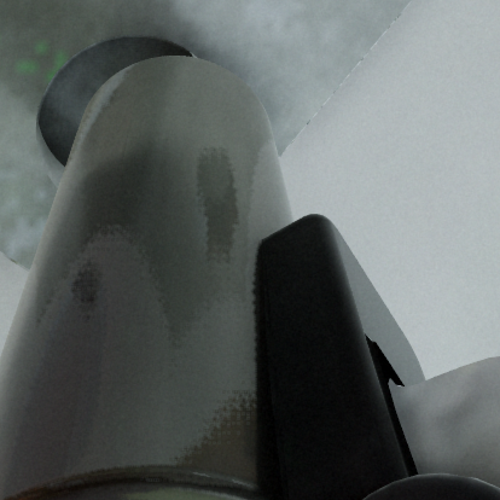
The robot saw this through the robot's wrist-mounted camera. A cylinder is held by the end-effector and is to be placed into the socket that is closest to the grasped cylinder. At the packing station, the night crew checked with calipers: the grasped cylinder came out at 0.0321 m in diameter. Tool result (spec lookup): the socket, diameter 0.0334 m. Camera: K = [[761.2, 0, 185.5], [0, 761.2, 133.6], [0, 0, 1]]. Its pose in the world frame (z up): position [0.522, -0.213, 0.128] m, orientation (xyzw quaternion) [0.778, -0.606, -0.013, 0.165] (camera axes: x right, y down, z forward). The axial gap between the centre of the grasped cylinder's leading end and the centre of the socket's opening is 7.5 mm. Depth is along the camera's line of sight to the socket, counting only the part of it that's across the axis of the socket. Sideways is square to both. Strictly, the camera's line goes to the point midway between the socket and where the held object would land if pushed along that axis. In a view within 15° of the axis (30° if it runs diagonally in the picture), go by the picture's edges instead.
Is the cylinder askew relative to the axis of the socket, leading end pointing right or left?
right
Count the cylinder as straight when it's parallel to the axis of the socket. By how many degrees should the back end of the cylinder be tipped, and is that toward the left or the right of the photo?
13°, toward the right.
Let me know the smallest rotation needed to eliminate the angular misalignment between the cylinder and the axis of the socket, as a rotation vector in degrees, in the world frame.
[8, 10, 0]
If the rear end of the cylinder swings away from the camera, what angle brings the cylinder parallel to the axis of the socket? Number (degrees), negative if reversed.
-3
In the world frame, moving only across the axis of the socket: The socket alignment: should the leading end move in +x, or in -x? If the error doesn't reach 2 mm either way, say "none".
none
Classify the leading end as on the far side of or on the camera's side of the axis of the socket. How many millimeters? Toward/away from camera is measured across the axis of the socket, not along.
far side, 3.4 mm
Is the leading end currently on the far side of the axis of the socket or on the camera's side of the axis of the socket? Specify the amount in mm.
far side, 3.4 mm
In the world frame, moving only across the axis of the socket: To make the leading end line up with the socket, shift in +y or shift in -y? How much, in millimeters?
+y, 6.1 mm
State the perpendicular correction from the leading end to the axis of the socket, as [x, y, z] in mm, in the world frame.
[-0.7, 6.1, 0.0]
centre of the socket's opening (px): (134, 130)
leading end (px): (175, 146)
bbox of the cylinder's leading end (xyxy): [78, 54, 272, 229]
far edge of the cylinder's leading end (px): (214, 223)
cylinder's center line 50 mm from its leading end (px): (166, 345)
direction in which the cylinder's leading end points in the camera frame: [0.01, -0.40, 0.91]
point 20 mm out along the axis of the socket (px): (149, 166)
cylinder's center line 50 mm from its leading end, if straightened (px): (256, 285)
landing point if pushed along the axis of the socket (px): (168, 134)
